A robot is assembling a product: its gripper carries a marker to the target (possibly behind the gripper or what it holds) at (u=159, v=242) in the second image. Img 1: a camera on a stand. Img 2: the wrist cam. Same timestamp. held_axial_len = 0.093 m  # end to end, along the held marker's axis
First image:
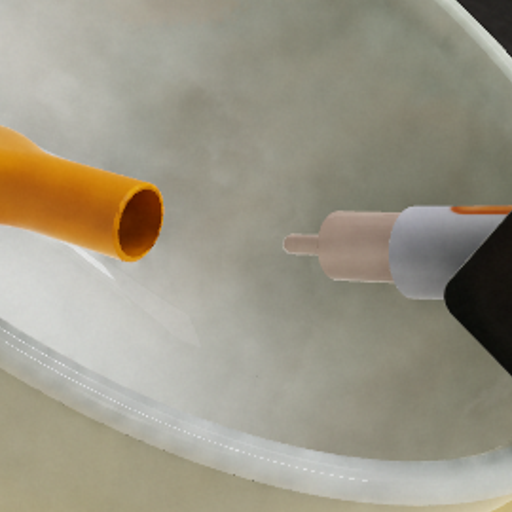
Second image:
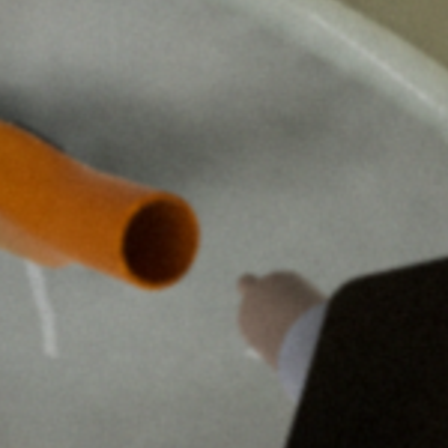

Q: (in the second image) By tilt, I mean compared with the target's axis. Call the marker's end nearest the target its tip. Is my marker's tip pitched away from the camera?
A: Yes.

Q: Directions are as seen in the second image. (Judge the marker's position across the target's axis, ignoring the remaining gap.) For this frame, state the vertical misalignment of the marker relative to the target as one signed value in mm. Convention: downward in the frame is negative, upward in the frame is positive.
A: -1 mm

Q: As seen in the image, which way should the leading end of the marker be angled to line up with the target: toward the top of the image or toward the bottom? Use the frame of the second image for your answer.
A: bottom

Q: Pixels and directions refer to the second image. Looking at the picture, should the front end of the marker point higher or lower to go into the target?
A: lower

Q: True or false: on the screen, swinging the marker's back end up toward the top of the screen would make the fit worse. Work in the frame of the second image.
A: False

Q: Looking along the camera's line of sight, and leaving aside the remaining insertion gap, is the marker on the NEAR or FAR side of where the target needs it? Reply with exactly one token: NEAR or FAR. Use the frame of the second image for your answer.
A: NEAR

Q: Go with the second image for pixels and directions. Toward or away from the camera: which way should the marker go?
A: Away from the camera
